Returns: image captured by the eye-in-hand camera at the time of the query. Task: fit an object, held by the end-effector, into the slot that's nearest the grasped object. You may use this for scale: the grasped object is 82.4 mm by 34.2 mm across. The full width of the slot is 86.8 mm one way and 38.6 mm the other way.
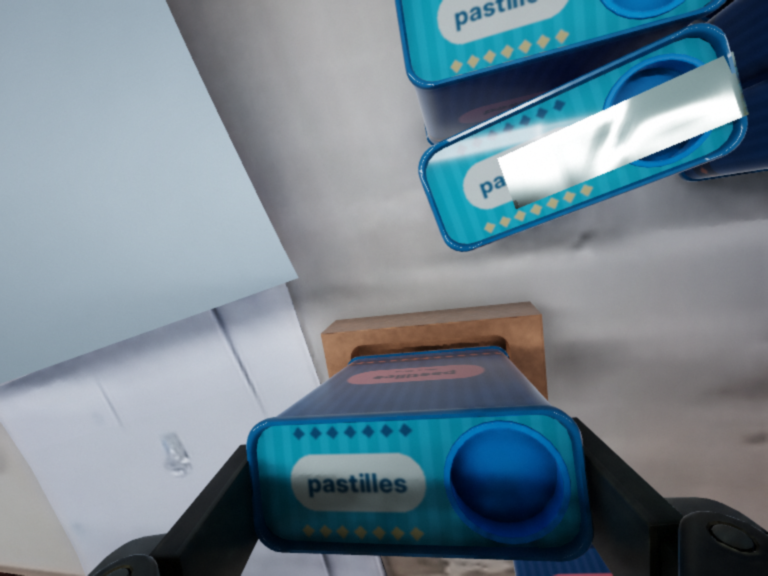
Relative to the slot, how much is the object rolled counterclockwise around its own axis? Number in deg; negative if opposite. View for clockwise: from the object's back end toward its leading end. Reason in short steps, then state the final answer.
Across its leading end, its midline runs from (349, 389) to (511, 379)
Matched to the slot, that would run from (349, 389) to (511, 379)
So it's rolled about 0°
=> 0
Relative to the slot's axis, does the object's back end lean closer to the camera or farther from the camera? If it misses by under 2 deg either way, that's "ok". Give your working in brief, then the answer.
Leading end at (427, 384)
50 mm back along its center line: (418, 420)
If it were straight, that would be at (417, 448)
The difference has a component of 25.8 px closer to the camera
At about 2.41 px/mm, that's 25.8 / 2.41 = 10.7 mm
Its back end leans asin(10.7 / 50) = 12° that way, so its leading end points farther from the camera
=> closer
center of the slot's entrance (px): (429, 373)
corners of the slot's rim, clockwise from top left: (348, 346), (508, 333), (515, 402), (359, 408)
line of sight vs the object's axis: 15 deg
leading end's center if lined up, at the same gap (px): (427, 385)
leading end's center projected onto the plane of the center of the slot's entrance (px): (428, 372)
